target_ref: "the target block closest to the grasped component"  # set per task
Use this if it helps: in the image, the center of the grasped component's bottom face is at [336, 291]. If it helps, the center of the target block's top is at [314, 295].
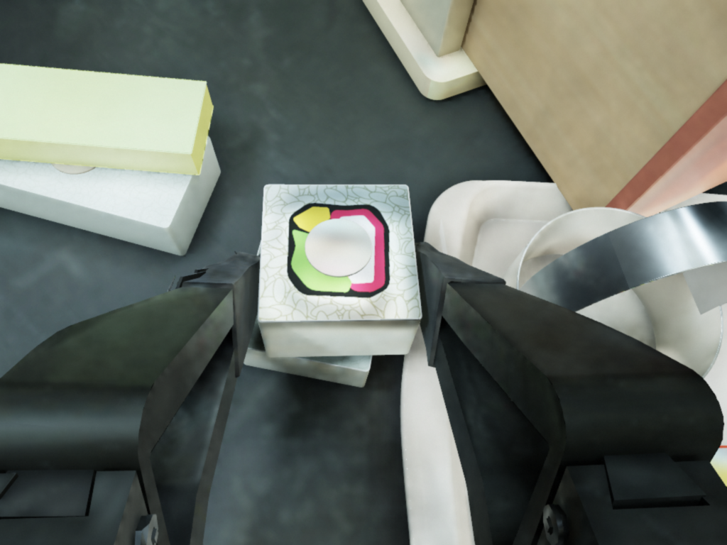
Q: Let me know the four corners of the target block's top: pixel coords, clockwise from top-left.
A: [264, 224], [392, 249], [370, 372], [229, 345]
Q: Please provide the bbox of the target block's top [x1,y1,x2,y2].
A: [229, 224, 392, 372]
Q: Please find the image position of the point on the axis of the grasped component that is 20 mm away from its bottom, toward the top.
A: [338, 254]
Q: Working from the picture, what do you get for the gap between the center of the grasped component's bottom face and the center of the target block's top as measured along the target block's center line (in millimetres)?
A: 3.5 mm
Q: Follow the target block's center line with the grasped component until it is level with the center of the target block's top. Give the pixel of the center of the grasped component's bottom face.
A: [336, 295]
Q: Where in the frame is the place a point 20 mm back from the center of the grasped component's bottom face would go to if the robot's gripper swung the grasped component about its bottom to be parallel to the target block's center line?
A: [338, 262]
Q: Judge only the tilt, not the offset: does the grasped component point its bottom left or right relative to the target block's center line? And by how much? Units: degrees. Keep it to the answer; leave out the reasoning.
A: 0°
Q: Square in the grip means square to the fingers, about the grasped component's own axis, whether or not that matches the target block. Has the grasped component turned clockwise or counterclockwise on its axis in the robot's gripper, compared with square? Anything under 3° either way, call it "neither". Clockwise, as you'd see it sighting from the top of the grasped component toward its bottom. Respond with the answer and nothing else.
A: neither
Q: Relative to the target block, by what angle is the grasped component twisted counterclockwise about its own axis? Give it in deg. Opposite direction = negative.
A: 13
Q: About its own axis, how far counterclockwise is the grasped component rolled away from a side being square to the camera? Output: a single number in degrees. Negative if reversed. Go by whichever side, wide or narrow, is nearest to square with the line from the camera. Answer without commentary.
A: 3
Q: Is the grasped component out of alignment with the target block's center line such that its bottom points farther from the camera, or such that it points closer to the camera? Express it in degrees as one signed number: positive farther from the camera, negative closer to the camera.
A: -6
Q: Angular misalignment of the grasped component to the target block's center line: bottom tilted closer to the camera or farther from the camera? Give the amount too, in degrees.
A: Closer, 6°
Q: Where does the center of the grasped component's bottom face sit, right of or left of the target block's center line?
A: Right
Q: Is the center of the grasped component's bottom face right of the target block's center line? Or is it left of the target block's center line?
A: Right
